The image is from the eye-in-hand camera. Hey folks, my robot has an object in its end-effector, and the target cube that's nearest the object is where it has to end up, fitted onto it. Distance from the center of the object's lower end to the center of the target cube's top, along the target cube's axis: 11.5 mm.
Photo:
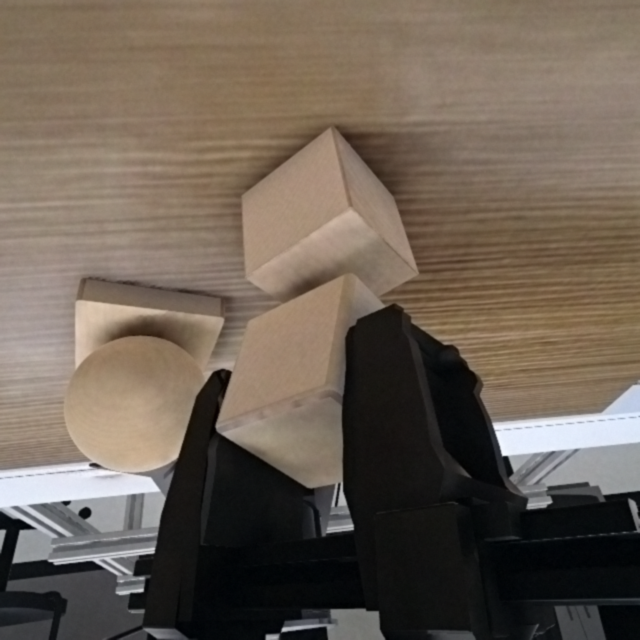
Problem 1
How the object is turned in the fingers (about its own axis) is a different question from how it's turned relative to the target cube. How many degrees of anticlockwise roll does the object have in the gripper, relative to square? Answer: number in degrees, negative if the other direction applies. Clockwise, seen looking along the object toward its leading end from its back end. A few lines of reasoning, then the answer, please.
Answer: Across its leading end, its midline runs from (288, 357) to (396, 314)
Square in the fingers, that would run from (289, 357) to (395, 313)
So it's rolled about 1° clockwise
Answer: -1
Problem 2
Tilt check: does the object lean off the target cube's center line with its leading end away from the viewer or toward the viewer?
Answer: Away
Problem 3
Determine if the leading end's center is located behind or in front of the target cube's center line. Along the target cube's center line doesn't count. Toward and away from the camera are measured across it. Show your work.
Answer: Leading end at (338, 337), target cube at (334, 277)
Gap along the axis ≈ 11.5 mm
Pushed straight on, it lands at (331, 299)
Its miss has a component of 21.3 px away from the viewer
Scale that way ≈ 2.65 px/mm
Offset = 21.3 / 2.65 = 8.0 mm
Answer: Behind
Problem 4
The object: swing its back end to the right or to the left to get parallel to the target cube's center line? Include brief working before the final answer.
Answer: Leading end at (338, 337)
20 mm back along its center line: (325, 411)
If it were straight, that would be at (351, 416)
The difference has a component of 24.4 px to the left
At about 4.83 px/mm, that's 24.4 / 4.83 = 5.1 mm
Its back end leans asin(5.1 / 20) = 15° that way, so its leading end points to the right
Answer: Right
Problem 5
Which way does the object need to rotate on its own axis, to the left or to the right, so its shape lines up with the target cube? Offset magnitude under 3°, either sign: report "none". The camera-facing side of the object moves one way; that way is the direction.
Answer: none
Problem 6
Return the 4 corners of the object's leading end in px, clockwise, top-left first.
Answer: (245, 320), (354, 268), (432, 354), (326, 388)
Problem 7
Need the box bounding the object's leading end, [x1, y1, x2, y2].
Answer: [245, 268, 432, 388]
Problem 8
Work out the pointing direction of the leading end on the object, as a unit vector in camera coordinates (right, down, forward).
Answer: [0.15, -0.73, 0.66]
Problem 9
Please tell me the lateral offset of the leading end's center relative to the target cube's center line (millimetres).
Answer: 8.2 mm
